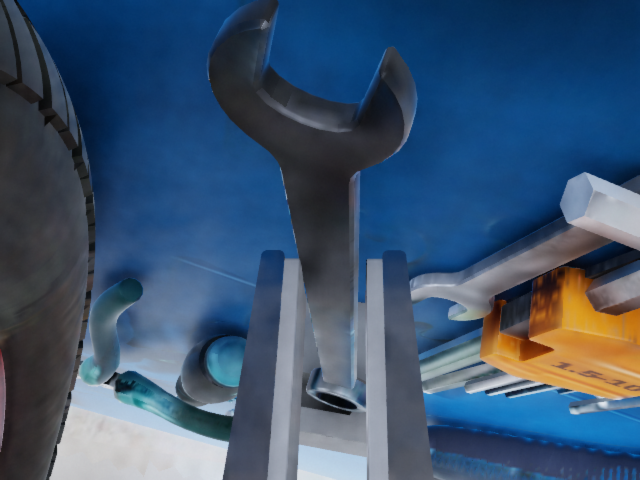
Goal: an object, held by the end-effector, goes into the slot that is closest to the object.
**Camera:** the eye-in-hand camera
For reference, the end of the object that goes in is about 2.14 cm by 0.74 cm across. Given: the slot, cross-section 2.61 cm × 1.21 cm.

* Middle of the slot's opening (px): [318, 391]
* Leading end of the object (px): [341, 398]
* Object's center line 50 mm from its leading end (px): [335, 355]
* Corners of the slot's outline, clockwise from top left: [285, 369], [357, 381], [351, 415], [278, 402]
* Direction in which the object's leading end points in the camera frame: [0.06, 0.46, 0.89]
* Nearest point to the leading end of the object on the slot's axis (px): [317, 388]
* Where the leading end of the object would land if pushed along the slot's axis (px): [341, 401]
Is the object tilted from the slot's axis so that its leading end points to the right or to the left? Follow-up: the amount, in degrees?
Left, 0.9 degrees
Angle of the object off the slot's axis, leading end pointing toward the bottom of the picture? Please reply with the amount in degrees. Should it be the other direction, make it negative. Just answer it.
+0.2
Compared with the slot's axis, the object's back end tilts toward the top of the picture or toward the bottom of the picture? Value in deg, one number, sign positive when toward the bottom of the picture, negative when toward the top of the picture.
-0.2
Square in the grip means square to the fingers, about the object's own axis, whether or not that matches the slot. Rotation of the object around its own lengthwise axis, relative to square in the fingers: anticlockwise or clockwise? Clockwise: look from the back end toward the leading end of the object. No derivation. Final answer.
Clockwise
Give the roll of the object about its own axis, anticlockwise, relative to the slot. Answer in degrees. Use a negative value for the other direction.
-6.4
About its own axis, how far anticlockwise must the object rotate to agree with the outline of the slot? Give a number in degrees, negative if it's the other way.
+6.4
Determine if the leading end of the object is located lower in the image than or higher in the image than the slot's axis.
Lower
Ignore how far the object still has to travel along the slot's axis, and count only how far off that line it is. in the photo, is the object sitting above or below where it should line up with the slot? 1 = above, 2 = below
2
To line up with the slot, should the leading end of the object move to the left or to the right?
Left
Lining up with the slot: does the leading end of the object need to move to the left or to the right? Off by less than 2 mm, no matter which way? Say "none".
Left
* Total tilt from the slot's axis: 0.9 degrees
